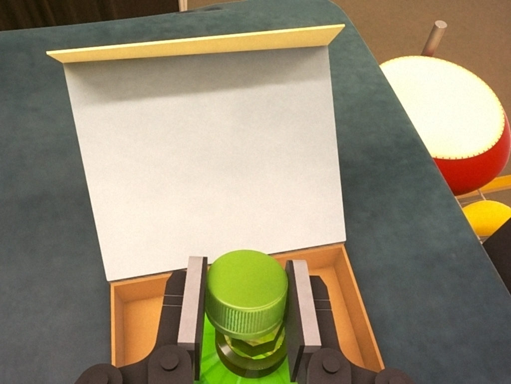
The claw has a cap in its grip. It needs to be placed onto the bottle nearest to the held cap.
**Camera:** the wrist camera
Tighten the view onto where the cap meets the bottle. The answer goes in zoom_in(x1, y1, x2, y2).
zoom_in(180, 250, 310, 380)
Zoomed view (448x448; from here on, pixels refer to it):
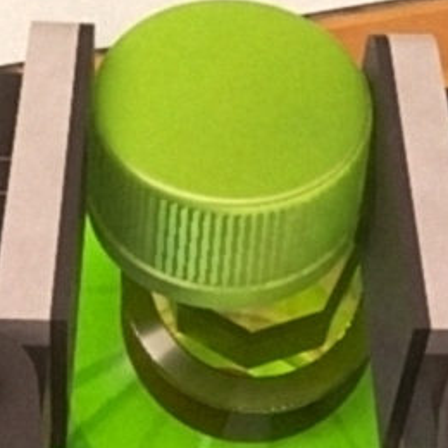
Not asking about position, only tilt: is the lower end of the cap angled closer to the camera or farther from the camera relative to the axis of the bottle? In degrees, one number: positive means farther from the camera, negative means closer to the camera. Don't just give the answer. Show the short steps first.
If it were straight, the cap would be seen about 19° from end-on
It's seen about 39° from end-on
Its top leans 39 - 19 = 20° farther from the camera, so its lower end points closer to the camera
Answer: -20
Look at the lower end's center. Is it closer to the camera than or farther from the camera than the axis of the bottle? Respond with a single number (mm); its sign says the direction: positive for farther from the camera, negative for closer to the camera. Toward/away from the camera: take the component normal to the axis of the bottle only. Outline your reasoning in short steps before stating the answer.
Lower end at (223, 191), bottle at (261, 235)
Gap along the axis ≈ 13.3 mm
Pushed straight on, it lands at (220, 228)
Its miss has a component of 1.9 px farther from the camera
Scale that way ≈ 8.48 px/mm
Offset = 1.9 / 8.48 = 0.2 mm
Answer: +0.2
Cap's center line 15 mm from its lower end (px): (232, 98)
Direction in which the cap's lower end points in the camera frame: [-0.08, 0.80, 0.60]
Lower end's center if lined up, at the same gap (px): (267, 198)
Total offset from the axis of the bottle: 4.9 mm
